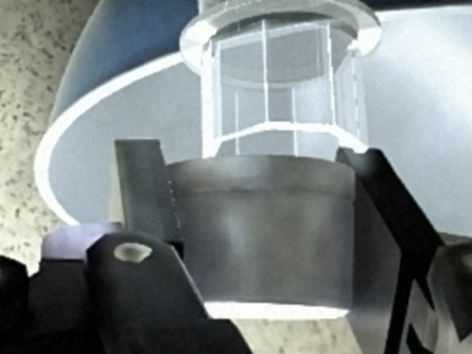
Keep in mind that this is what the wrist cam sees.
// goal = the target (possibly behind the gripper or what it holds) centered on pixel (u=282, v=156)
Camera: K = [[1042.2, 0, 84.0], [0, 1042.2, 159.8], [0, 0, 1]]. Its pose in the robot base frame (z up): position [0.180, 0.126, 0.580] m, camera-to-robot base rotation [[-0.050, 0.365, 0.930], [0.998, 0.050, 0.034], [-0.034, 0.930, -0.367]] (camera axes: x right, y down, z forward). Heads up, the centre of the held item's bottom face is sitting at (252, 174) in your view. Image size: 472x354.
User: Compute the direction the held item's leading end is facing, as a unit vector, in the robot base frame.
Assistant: [-0.17, -0.01, -0.98]

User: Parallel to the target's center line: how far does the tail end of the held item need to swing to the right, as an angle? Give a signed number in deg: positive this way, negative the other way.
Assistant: 1.5

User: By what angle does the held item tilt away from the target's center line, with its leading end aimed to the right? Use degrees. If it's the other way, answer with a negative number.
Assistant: 1.5

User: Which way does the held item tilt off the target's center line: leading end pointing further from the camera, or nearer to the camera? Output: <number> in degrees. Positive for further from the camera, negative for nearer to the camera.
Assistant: -9.9

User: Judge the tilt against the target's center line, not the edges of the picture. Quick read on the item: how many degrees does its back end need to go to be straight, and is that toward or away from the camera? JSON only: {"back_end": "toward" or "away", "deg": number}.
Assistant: {"back_end": "toward", "deg": 9.9}

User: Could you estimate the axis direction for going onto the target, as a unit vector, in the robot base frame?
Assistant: [0.00, 0.00, -1.00]

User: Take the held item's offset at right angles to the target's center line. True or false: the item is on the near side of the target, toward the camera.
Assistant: True

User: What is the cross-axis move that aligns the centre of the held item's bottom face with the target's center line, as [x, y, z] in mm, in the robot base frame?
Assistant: [1.7, 5.4, 0.0]
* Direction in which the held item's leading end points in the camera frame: [0.03, -0.98, 0.20]
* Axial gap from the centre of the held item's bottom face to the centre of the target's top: 4 mm
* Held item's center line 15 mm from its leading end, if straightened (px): (254, 266)
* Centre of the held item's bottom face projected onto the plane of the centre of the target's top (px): (251, 150)
